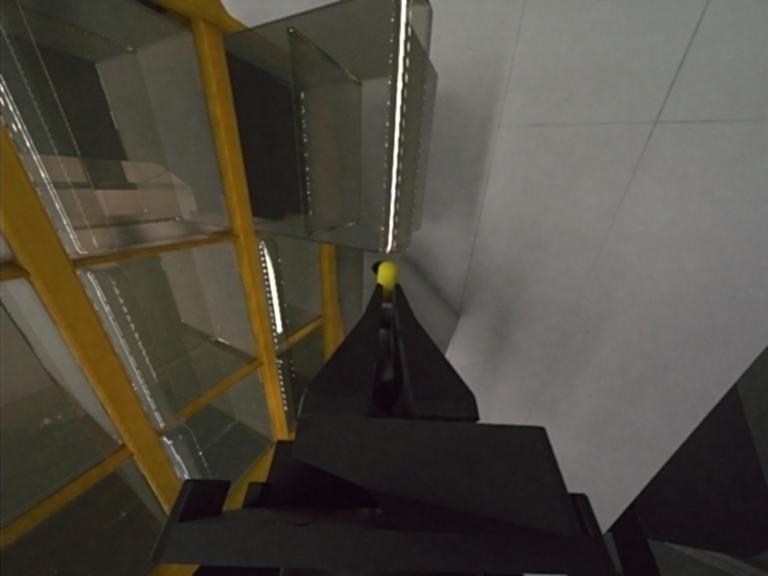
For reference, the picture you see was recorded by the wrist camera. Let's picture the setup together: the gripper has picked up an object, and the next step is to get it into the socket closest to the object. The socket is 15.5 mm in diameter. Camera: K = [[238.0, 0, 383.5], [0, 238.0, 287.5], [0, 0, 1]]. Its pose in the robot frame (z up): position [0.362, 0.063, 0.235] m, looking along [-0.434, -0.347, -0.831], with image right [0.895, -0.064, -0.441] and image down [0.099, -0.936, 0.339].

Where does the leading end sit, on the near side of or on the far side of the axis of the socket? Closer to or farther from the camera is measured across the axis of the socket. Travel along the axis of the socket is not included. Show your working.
Leading end at (386, 295), socket at (385, 318)
Gap along the axis ≈ 18.1 mm
Pushed straight in, it lands at (385, 314)
Its miss has a component of 3.5 px to the far side
Scale that way ≈ 1.23 px/mm
Offset = 3.5 / 1.23 = 2.8 mm
Final answer: far side
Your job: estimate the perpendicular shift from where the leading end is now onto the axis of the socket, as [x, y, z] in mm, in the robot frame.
[1.2, -1.2, 2.3]
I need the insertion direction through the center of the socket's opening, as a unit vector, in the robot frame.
[-0.27, -0.90, -0.34]
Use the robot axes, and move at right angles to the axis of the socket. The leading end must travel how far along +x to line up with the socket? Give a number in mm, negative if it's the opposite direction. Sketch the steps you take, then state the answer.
Move right ≈ 0.3 mm, along [0.91, -0.12, -0.40]
Move to the far side ≈ -2.9 mm, along [-0.32, 0.42, -0.85]
x: 0.3 × 0.91 + -2.9 × -0.32 = 1.2 mm
Final answer: 1.2
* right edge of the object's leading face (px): (397, 296)
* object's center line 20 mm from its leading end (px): (388, 270)
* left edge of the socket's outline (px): (373, 317)
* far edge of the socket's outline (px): (386, 308)
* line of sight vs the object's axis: 44 deg
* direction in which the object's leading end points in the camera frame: [-0.03, 0.71, 0.70]
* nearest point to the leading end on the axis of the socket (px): (387, 299)
